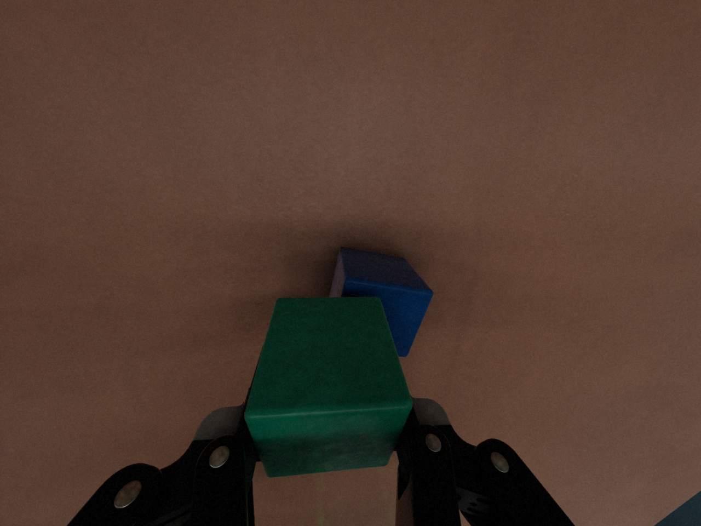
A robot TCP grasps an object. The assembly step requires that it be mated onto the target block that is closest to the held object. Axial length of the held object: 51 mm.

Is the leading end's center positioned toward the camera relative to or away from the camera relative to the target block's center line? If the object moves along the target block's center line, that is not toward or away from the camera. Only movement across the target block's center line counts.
toward
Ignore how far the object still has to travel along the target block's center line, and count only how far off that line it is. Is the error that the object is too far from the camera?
No
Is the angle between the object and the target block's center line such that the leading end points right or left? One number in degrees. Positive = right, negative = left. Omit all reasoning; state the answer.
1.5
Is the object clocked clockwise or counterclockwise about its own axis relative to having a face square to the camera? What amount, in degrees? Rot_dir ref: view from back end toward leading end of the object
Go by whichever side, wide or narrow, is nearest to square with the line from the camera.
clockwise, 1.6°
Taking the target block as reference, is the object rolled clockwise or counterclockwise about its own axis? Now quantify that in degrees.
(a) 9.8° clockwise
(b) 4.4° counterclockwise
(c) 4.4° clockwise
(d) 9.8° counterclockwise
d
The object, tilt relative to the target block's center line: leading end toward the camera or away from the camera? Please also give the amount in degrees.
toward, 8.5°
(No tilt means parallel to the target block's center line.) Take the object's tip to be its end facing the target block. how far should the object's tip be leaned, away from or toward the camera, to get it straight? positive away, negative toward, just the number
+8.5°
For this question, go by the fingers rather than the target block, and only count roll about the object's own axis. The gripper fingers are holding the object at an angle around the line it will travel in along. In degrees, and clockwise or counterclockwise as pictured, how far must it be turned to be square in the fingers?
2.5 degrees, clockwise
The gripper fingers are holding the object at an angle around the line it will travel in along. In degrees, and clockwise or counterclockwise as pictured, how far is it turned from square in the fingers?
2.5 degrees, counterclockwise
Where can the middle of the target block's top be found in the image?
x=380, y=323
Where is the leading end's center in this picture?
x=328, y=331
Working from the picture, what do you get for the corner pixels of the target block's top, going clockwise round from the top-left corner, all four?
x=346, y=278, x=435, y=292, x=407, y=358, x=328, y=351
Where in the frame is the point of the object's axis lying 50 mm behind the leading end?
x=330, y=445
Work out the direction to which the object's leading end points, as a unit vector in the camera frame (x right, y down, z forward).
[-0.09, -0.53, 0.84]
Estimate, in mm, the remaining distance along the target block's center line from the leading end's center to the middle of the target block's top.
4.2 mm
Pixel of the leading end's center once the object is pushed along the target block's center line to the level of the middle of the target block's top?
x=328, y=325
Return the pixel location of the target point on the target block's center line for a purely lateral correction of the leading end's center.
x=381, y=328
